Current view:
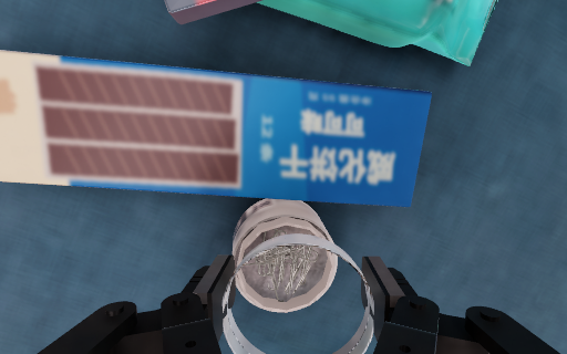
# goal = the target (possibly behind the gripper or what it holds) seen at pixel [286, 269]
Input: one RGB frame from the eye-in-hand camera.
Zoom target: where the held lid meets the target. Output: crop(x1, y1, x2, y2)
crop(170, 94, 430, 354)
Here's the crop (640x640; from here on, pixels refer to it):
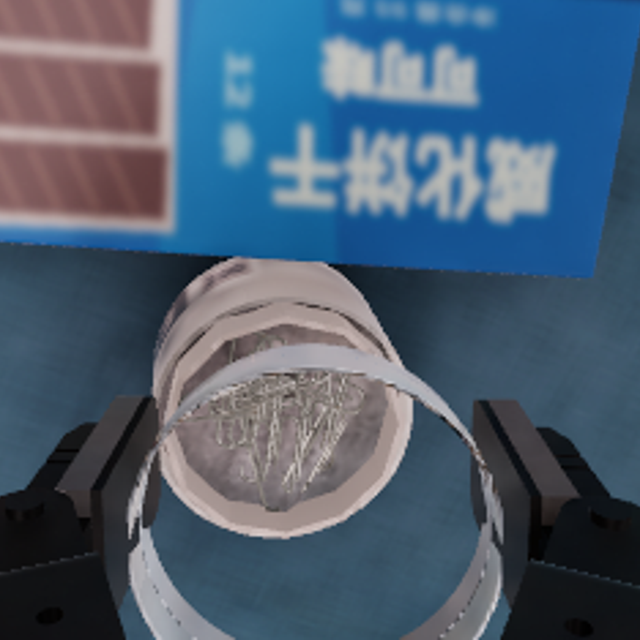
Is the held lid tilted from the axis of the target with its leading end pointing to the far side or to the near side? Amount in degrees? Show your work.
Leading end at (313, 506)
10 mm back along its center line: (313, 538)
If it were straight, that would be at (322, 542)
The difference has a component of 6.2 px to the near side
At about 5.51 px/mm, that's 6.2 / 5.51 = 1.1 mm
Its back end leans asin(1.1 / 10) = 6° that way, so its leading end points to the far side
=> far side, 6°
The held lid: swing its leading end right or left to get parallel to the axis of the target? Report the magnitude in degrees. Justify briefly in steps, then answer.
Leading end at (313, 506)
10 mm back along its center line: (313, 538)
If it were straight, that would be at (322, 542)
The difference has a component of 7.8 px left
At about 6.37 px/mm, that's 7.8 / 6.37 = 1.2 mm
Its back end leans asin(1.2 / 10) = 7° that way, so its leading end points right
=> left, 7°
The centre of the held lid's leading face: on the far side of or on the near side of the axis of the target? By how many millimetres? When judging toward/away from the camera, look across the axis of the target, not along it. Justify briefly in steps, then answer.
Leading end at (313, 506), target at (286, 431)
Gap along the axis ≈ 33.1 mm
Pushed straight on, it lands at (290, 414)
Its miss has a component of 15.4 px to the near side
Scale that way ≈ 4.34 px/mm
Offset = 15.4 / 4.34 = 3.5 mm
=> near side, 3.5 mm
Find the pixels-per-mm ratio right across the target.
4.8
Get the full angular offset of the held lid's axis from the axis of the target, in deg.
10°
